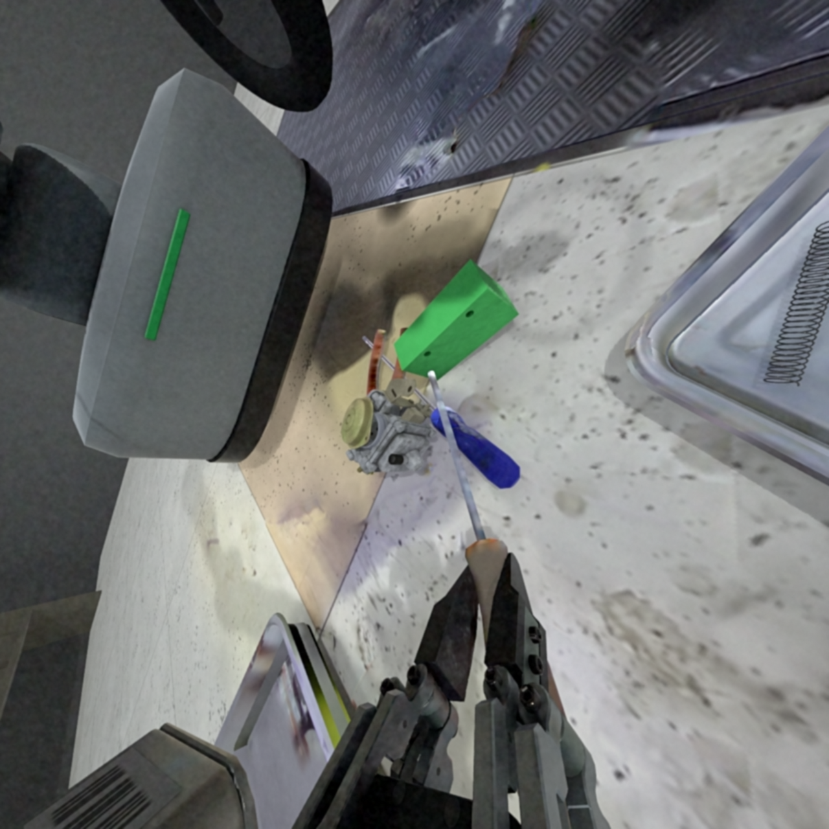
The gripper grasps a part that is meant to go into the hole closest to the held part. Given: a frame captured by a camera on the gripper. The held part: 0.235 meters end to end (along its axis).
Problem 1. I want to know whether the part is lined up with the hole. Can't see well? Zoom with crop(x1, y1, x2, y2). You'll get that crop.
crop(370, 330, 470, 430)
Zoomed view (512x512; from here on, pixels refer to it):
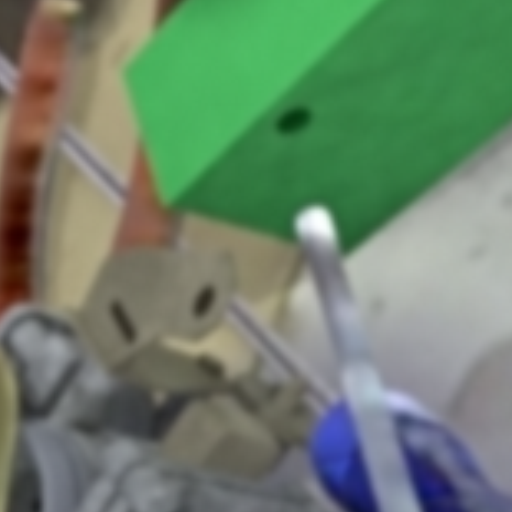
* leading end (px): (311, 217)
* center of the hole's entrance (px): (293, 120)
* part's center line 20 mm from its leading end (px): (336, 308)
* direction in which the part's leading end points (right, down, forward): [-0.17, -0.83, 0.53]
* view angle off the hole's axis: 54.0°
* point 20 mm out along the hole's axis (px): (326, 208)
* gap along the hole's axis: 26 mm
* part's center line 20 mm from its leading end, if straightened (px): (347, 315)
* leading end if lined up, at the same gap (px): (336, 234)
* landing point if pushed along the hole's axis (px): (268, 100)

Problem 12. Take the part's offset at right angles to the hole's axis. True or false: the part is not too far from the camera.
True

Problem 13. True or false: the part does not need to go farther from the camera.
False

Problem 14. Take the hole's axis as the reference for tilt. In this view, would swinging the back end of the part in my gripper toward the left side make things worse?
Yes

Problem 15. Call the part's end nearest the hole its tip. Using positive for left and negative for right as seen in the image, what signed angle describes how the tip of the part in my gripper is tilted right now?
-3.7°

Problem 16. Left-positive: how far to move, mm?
-3 mm

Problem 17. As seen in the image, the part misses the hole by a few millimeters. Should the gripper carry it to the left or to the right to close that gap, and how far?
To the right, 3 mm

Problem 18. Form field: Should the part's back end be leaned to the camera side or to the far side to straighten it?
The back end should be leaned 8.6° to the far side.
